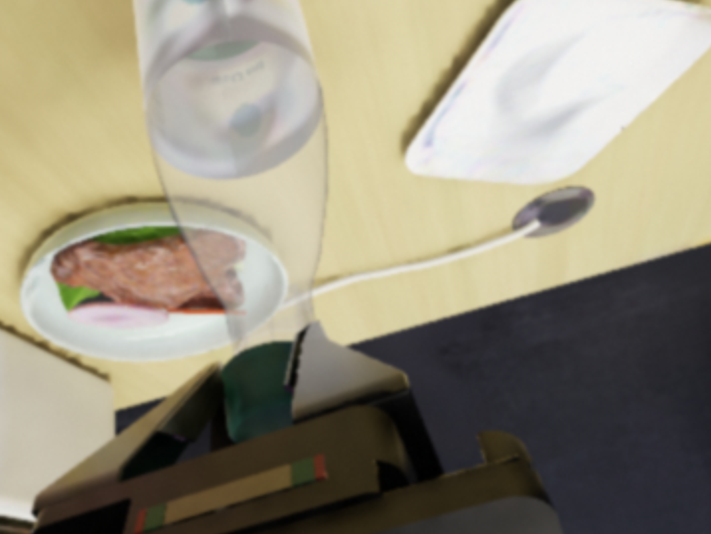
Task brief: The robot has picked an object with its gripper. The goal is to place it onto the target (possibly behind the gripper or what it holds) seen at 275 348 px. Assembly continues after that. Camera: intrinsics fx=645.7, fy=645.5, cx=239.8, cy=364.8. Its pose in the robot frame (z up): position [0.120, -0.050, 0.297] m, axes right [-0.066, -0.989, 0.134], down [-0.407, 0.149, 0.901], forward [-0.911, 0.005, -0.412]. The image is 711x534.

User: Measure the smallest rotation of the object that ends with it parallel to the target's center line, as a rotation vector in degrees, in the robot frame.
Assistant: [1, -11, 0]

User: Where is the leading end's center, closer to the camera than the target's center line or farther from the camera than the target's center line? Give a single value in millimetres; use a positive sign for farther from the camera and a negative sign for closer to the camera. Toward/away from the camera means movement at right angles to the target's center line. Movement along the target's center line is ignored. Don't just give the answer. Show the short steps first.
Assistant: Leading end at [274, 375], target at [275, 348]
Gap along the axis ≈ 8.4 mm
Pushed straight on, it lands at [270, 349]
Its miss has a component of 0.1 px farther from the camera
Scale that way ≈ 1.46 px/mm
Offset = 0.1 / 1.46 = 0.1 mm
Answer: +0.1

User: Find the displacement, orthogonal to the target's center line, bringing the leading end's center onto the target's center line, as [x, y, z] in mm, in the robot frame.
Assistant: [0.2, -1.6, 0.0]

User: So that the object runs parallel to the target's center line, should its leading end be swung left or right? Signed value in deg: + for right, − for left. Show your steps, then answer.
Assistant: Leading end at [274, 375]
10 mm back along its center line: [279, 404]
If it were straight, that would be at [280, 407]
The difference has a component of 0.2 px left
At about 3.57 px/mm, that's 0.2 / 3.57 = 0.1 mm
Its rear end leans asin(0.1 / 10) = 1° that way, so its leading end points right
Answer: -1

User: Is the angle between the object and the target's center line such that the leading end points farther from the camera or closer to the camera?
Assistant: farther
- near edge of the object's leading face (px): [269, 342]
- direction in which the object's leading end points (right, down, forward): [-0.10, -0.81, 0.58]
